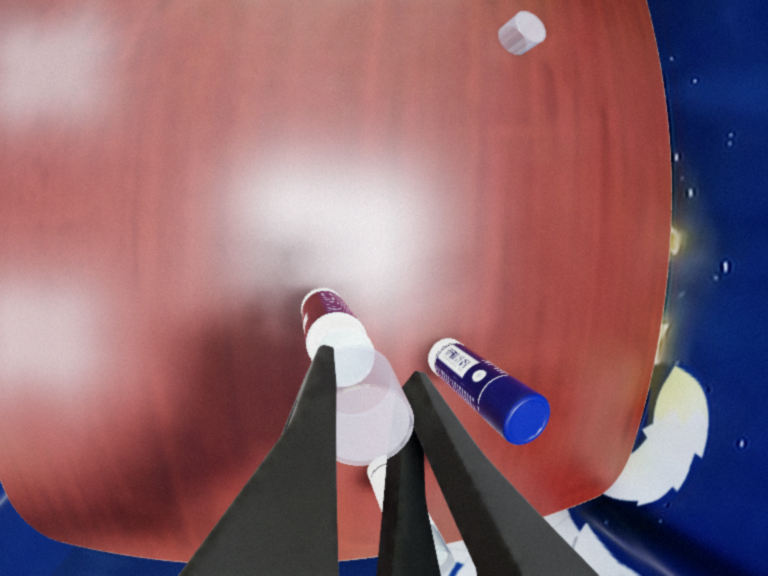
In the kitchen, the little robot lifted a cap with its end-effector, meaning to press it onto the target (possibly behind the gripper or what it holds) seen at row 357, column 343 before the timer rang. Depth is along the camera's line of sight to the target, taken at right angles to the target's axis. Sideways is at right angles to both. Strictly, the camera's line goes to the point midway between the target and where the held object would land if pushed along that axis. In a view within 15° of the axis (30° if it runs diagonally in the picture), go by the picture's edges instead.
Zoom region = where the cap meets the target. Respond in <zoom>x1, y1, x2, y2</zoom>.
<zoom>270, 280, 440, 450</zoom>
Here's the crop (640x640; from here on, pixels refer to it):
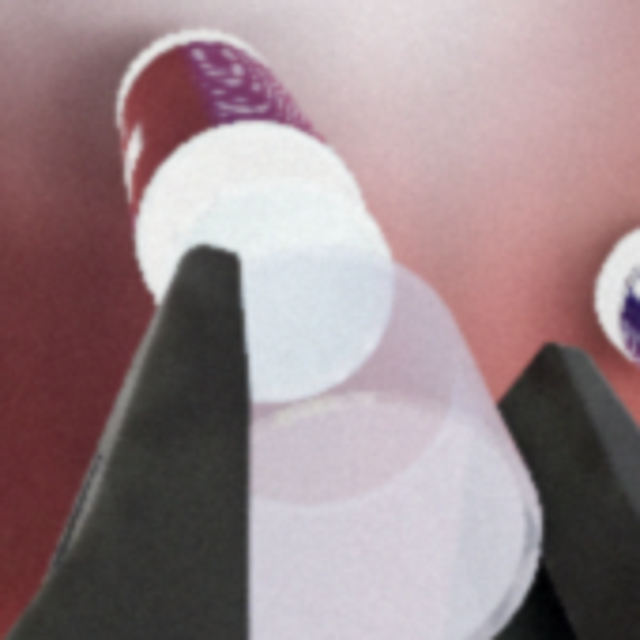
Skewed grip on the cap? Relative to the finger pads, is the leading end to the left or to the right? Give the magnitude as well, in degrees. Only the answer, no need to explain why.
0 deg
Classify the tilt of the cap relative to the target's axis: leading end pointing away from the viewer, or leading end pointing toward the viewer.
Toward
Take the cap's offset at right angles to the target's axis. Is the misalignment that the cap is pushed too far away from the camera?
Yes
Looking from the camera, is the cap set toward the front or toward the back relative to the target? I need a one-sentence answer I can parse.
It is set toward the back.
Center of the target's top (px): [277, 293]
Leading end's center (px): [314, 386]
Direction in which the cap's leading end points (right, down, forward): [-0.19, -0.25, 0.95]
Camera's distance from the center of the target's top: 13.3 cm
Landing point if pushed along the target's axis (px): [281, 309]
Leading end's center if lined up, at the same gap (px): [310, 367]
